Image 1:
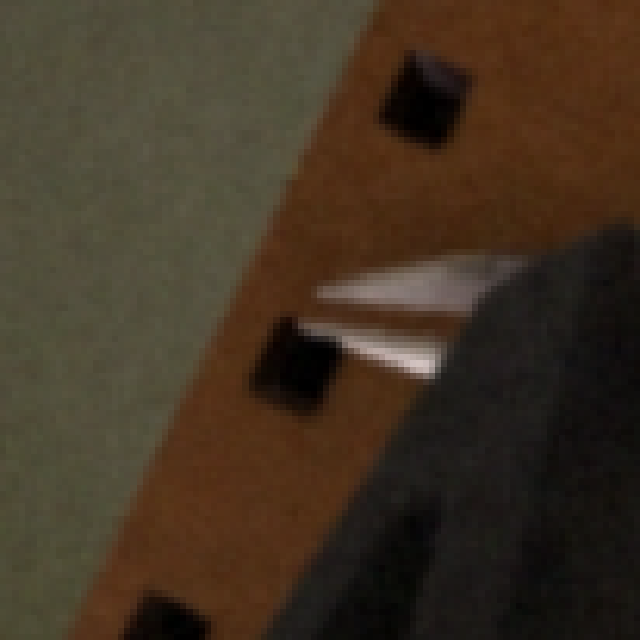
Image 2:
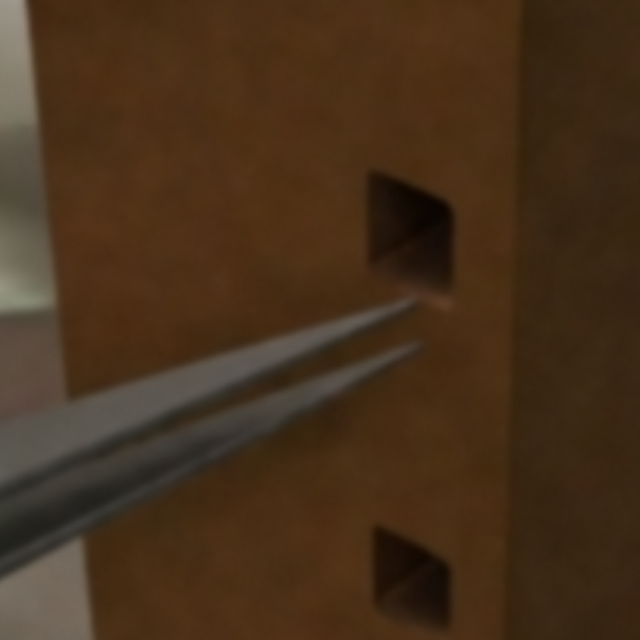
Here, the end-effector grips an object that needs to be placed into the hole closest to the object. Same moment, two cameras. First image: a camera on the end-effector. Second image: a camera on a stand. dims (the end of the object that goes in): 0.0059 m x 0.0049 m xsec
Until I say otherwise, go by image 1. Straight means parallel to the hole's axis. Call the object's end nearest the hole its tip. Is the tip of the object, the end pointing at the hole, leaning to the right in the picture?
No
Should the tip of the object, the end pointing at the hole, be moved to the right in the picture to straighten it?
Yes
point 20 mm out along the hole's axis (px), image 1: [265, 371]
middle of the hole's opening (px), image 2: [409, 240]
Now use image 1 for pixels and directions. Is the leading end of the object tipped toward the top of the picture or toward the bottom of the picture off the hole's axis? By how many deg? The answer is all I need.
up, 3°
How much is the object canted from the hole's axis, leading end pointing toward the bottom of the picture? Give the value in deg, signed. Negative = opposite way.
-3
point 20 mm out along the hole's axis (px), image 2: [149, 404]
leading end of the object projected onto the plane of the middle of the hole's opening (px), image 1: [308, 309]
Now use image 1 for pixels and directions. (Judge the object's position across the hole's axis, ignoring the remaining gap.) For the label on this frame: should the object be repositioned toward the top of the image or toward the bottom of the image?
Bottom
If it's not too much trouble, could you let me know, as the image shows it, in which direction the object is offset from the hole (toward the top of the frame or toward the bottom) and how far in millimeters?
Toward the top of the frame, 5 mm
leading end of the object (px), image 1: [307, 309]
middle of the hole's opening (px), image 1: [295, 367]
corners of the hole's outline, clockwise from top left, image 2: [366, 165], [453, 203], [452, 315], [368, 276]
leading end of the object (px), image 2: [418, 323]
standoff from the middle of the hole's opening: 1 mm
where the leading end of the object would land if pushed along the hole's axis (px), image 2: [425, 319]
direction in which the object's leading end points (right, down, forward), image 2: [0.87, -0.38, 0.32]
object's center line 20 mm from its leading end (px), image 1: [388, 318]
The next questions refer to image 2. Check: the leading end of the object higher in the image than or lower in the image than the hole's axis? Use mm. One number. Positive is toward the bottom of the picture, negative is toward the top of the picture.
4
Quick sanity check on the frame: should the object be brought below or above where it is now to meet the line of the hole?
Above
